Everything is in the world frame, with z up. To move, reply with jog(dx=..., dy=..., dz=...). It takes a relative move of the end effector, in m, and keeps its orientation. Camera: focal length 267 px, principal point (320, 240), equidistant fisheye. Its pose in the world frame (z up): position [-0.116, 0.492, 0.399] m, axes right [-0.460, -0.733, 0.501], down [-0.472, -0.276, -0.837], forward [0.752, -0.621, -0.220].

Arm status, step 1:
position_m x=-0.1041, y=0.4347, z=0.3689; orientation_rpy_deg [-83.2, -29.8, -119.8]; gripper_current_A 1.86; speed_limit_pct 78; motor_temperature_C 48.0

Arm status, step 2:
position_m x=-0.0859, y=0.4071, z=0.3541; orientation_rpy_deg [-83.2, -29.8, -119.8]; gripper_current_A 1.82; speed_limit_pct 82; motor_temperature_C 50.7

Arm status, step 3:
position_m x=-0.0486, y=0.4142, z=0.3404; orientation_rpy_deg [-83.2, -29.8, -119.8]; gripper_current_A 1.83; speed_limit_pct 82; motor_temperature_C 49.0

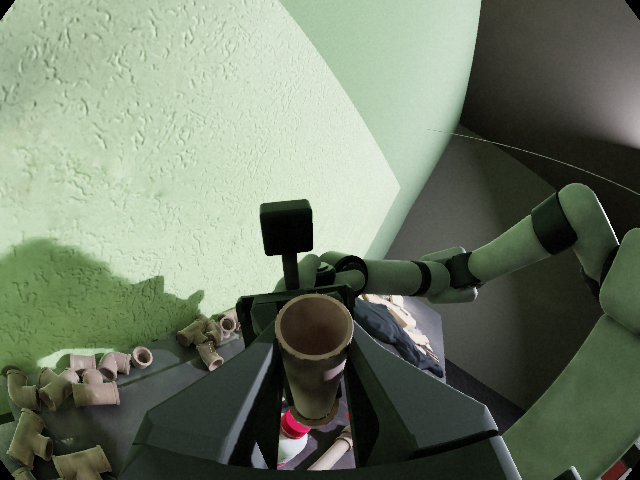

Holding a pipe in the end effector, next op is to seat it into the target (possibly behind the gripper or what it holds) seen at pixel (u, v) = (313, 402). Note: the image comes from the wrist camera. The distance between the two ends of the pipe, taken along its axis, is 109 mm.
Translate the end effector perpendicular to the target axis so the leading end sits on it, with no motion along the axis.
jog(dx=0.0019, dy=-0.0002, dz=0.0004)
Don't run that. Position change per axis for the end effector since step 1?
x=0.0555, y=-0.0205, z=-0.0285
